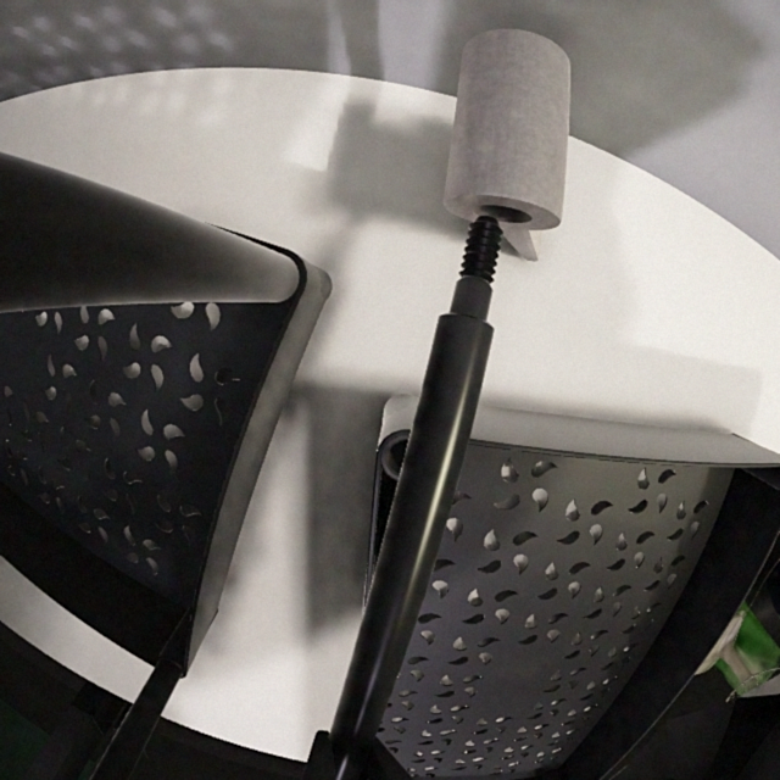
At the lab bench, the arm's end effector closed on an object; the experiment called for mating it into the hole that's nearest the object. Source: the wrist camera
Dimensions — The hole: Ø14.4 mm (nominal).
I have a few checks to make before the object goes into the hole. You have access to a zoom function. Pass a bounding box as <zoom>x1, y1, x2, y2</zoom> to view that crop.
<zoom>390, 170, 630, 410</zoom>
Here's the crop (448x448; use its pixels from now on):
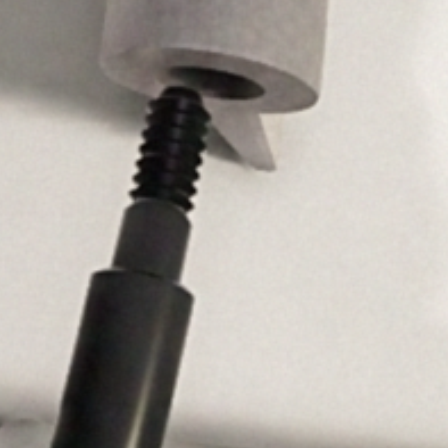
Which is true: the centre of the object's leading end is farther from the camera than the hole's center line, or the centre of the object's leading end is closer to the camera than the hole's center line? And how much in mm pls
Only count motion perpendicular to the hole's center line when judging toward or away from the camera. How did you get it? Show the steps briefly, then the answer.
Leading end at [182, 96], hole at [209, 84]
Gap along the axis ≈ 2.7 mm
Pushed straight in, it lands at [184, 75]
Its miss has a component of 4.3 px closer to the camera
Scale that way ≈ 2.05 px/mm
Offset = 4.3 / 2.05 = 2.1 mm
So: 2.1 mm closer
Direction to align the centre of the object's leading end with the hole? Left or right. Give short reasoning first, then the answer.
Leading end at [182, 96], hole at [209, 84]
Gap along the axis ≈ 2.7 mm
Pushed straight in, it lands at [184, 75]
Its miss has a component of 25.5 px left
Scale that way ≈ 7.91 px/mm
Offset = 25.5 / 7.91 = 3.2 mm
So: right
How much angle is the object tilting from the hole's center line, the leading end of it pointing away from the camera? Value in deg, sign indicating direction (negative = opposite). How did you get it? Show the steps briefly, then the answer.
If it were straight, the object would be seen about 76° from end-on
It's seen about 62° from end-on
Its tail end leans 76 - 62 = 14° closer to the camera, so its leading end points farther from the camera
So: +14
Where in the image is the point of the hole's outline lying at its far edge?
[206, 97]
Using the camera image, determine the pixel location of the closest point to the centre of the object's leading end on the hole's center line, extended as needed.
[206, 104]
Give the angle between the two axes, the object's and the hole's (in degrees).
14
